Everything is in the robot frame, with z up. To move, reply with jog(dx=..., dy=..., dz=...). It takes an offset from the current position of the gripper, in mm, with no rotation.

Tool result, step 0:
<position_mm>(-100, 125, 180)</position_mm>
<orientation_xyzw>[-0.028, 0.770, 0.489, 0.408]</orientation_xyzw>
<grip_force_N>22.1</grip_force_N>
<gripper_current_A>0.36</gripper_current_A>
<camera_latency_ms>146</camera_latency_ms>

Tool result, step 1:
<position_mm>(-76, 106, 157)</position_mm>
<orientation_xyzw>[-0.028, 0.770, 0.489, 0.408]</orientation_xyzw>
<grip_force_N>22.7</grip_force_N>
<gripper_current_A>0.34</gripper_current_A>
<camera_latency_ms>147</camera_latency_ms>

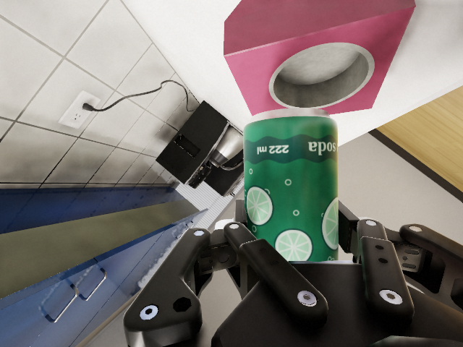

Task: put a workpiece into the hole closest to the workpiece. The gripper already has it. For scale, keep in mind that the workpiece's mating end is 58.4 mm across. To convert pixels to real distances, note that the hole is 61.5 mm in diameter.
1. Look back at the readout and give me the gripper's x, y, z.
(-76, 106, 157)
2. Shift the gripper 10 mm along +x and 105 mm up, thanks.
jog(dx=10, dy=0, dz=105)
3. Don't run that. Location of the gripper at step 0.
(-100, 125, 180)
